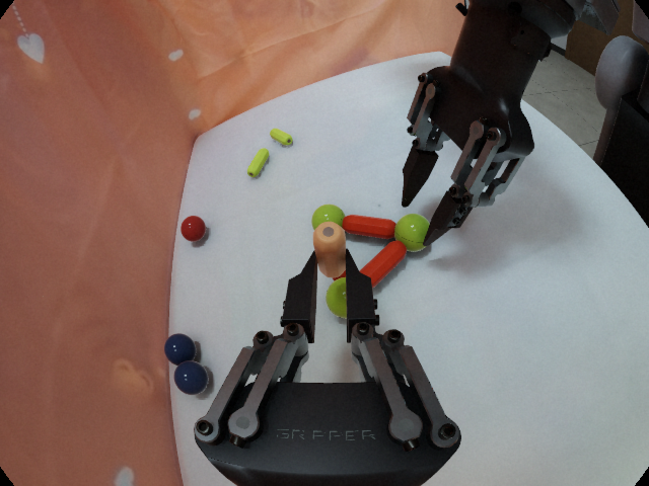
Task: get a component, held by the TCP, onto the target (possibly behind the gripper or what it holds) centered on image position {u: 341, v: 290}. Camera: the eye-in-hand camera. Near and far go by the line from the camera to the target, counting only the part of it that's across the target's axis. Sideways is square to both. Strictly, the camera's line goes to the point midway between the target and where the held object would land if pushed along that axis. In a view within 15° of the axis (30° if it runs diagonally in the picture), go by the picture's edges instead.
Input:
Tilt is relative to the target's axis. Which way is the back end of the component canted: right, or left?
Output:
It's canted right.
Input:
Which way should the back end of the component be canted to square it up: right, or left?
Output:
It should be canted left.
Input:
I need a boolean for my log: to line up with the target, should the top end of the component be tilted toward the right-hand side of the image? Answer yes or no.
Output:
no
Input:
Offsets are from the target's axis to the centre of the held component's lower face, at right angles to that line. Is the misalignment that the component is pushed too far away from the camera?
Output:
Yes
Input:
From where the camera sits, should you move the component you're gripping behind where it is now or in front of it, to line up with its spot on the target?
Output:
In front
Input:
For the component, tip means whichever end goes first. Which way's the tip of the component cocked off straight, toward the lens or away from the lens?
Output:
Away
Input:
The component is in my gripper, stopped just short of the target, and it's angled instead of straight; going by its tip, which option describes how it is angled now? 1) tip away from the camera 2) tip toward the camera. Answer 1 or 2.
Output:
1
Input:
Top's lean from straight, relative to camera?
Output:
10° toward the camera.
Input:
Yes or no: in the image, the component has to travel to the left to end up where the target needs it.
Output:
No
